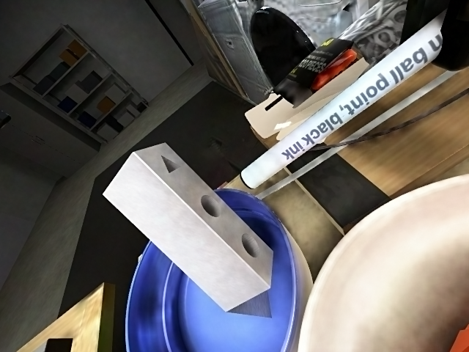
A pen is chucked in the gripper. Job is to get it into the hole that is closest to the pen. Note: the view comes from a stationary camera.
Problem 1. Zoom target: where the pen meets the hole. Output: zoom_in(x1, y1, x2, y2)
zoom_in(180, 90, 320, 230)
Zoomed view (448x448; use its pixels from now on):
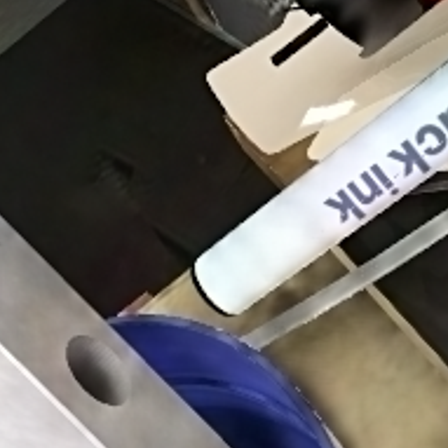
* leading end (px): (210, 291)
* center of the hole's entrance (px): (100, 369)
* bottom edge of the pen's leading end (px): (232, 318)
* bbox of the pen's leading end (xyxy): [187, 263, 233, 320]
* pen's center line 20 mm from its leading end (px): (344, 190)
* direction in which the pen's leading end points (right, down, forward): [-0.71, 0.57, 0.41]
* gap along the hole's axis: 16.6 mm
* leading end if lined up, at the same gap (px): (189, 289)
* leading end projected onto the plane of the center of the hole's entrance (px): (123, 367)
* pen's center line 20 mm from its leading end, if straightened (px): (337, 181)
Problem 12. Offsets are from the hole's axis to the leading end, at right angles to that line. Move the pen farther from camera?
No
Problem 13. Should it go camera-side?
Yes.
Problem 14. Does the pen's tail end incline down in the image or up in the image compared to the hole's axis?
down
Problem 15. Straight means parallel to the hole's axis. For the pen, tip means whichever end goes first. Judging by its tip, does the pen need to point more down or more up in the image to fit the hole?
down
